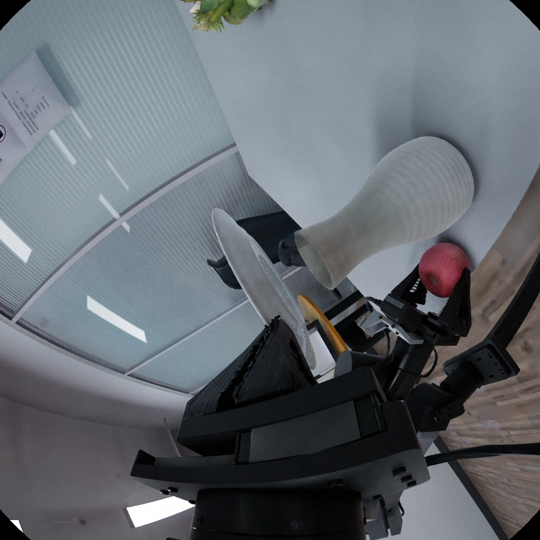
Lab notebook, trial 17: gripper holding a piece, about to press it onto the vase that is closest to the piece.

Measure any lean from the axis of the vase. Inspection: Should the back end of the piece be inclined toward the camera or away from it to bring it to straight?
The back end should be inclined 10° toward the camera.

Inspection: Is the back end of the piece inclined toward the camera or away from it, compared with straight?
The back end is inclined 10° away from the camera.

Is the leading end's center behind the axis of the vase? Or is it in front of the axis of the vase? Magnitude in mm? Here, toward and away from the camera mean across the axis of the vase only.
Unclear from this view: somewhere between 5.0 mm in front and 10.0 mm behind. A closer look or another angle would help.
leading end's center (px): x=278, y=280
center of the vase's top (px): x=313, y=261
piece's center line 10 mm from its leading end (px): x=268, y=286
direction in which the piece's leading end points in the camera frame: [0.84, -0.53, -0.11]
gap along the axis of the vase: 33.9 mm
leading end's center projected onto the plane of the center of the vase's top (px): x=311, y=259
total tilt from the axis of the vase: 11°
